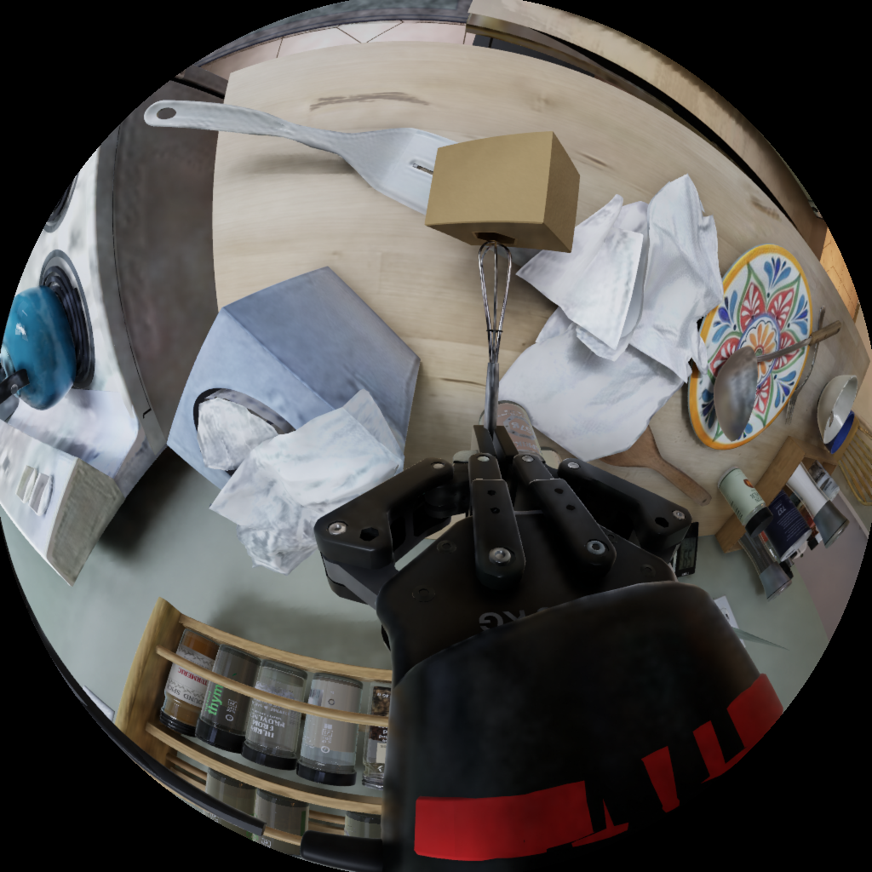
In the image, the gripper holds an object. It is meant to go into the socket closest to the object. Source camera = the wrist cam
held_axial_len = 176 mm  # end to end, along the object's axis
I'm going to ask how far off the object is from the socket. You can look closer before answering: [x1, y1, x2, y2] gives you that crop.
[440, 200, 620, 380]
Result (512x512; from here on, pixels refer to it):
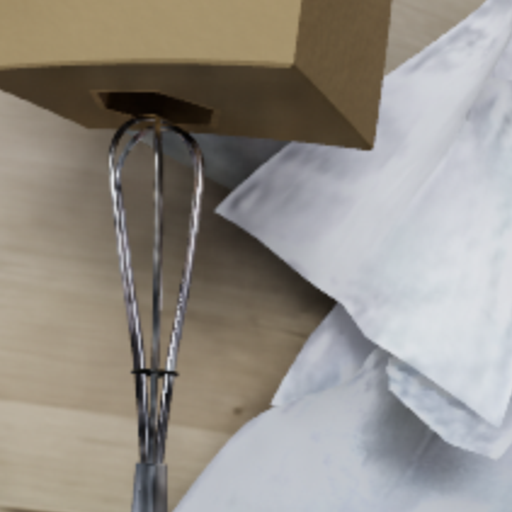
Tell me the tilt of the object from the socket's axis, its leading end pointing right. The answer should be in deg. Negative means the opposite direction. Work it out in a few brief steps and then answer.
Leading end at (157, 115)
50 mm back along its center line: (153, 380)
If it were straight, that would be at (114, 376)
The difference has a component of 37.9 px right
At about 5.59 px/mm, that's 37.9 / 5.59 = 6.8 mm
Its tail end leans asin(6.8 / 50) = 8° that way, so its leading end points left
Answer: -8
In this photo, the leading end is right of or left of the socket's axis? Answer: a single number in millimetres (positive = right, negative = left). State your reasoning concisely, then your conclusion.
Leading end at (157, 115), socket at (156, 108)
Gap along the axis ≈ 0.6 mm
Pushed straight in, it lands at (157, 112)
Its miss has a component of 1.5 px right
Scale that way ≈ 5.66 px/mm
Offset = 1.5 / 5.66 = 0.3 mm
Answer: +0.3
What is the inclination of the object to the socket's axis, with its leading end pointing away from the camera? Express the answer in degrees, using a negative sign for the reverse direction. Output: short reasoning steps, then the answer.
If it were straight, the object would be seen about 76° from end-on
It's seen about 69° from end-on
Its tail end leans 76 - 69 = 7° toward the camera, so its leading end points away from the camera
Answer: +7
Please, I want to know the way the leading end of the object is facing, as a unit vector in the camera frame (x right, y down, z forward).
[0.02, -0.96, -0.27]
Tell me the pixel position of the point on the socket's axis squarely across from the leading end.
(156, 111)
